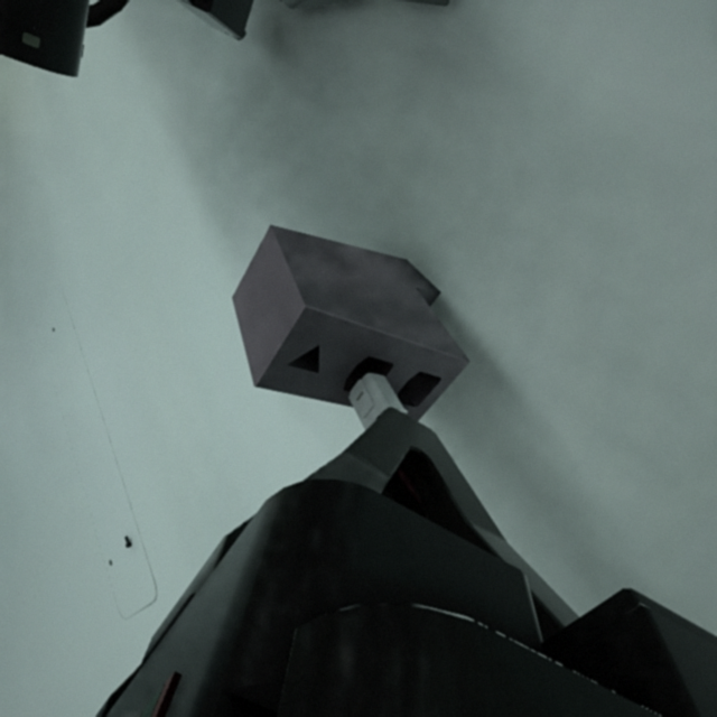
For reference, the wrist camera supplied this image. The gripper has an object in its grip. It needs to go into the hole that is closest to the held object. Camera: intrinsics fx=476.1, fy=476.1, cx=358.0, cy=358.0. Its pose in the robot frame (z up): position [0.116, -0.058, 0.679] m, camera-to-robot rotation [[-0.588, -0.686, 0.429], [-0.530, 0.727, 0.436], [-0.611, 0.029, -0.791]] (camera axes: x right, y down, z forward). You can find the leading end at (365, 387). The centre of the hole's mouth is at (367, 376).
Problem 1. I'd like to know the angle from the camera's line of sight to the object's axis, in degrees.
52.8
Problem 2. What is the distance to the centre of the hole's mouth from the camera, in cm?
13.6 cm
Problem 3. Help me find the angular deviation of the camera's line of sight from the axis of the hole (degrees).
48.9
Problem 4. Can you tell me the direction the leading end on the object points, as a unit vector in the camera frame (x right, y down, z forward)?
[-0.38, -0.66, 0.65]
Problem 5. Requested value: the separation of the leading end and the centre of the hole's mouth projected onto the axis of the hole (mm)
2.2
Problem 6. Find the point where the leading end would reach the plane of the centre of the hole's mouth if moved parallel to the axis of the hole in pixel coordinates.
(363, 382)
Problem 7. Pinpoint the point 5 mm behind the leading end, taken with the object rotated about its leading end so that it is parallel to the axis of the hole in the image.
(371, 400)
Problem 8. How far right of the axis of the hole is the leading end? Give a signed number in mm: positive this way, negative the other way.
-1.8
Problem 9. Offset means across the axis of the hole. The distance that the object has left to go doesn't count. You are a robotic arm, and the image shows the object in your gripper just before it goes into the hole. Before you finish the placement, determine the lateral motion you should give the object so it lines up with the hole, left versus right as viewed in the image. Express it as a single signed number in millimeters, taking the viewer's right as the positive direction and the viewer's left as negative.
+1.8 mm
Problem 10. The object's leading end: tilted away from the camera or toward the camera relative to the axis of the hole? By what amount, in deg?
2.8 degrees toward
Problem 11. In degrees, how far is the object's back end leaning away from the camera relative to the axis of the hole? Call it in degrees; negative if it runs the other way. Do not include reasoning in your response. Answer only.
2.8
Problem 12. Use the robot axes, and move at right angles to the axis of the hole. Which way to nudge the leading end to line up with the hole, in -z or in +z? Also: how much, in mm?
0.0 mm
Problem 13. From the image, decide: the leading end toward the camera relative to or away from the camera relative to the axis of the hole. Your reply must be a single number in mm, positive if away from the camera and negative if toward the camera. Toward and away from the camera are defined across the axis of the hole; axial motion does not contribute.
1.3
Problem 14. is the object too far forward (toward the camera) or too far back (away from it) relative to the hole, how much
too far back, 1.3 mm
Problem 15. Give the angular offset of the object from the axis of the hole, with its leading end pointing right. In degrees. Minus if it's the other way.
-2.6
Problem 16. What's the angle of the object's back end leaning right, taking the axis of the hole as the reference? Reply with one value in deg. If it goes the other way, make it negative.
2.6
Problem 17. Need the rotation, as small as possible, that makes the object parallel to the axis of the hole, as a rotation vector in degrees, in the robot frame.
[0, 4, 0]
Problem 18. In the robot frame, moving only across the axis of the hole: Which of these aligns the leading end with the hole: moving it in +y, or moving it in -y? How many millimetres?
2.2 mm -y
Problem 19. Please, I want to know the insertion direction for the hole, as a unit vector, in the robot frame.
[0.93, 0.00, -0.37]
